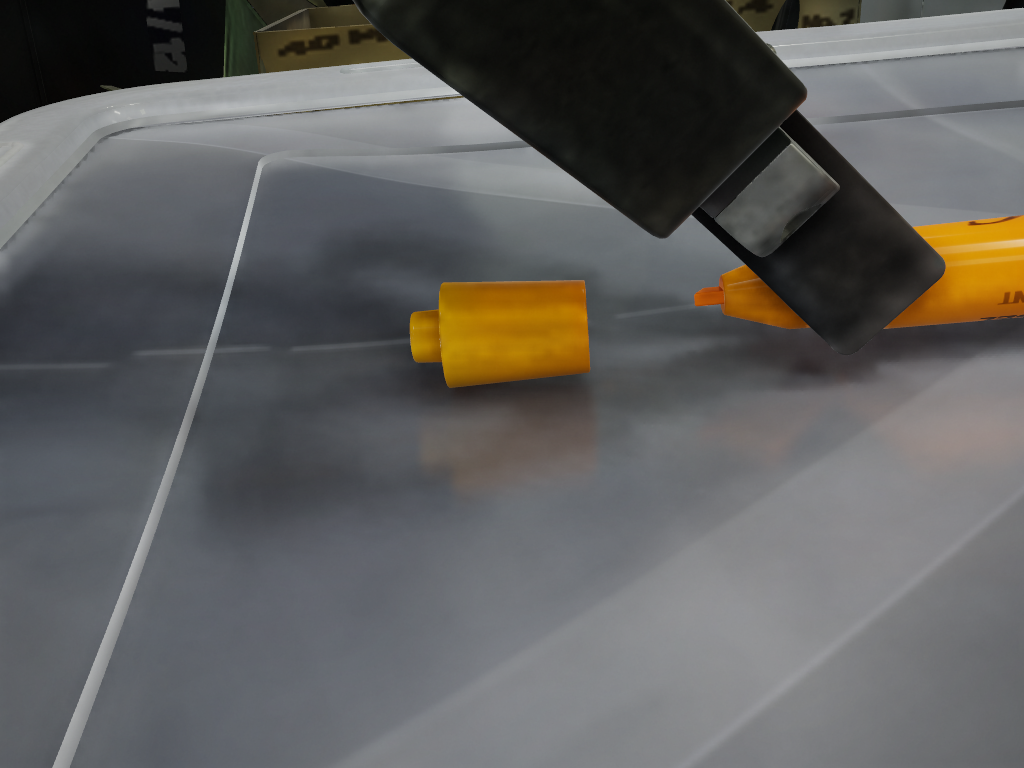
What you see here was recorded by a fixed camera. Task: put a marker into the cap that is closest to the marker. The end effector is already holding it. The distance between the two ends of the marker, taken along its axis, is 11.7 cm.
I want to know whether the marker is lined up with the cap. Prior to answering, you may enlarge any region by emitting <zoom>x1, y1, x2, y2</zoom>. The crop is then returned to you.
<zoom>560, 150, 830, 420</zoom>
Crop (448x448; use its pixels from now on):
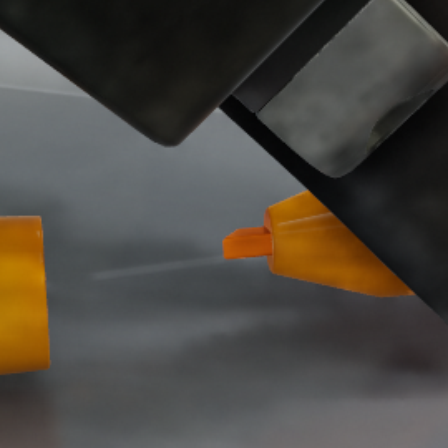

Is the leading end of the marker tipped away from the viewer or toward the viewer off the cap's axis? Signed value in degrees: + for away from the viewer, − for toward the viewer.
-1

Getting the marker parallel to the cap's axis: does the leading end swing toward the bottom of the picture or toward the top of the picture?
up

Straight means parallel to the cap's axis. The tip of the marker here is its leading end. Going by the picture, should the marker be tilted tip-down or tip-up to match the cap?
tip-up
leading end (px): [221, 246]
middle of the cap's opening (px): [45, 292]
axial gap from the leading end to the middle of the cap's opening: 18.4 mm
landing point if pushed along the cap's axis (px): [43, 257]
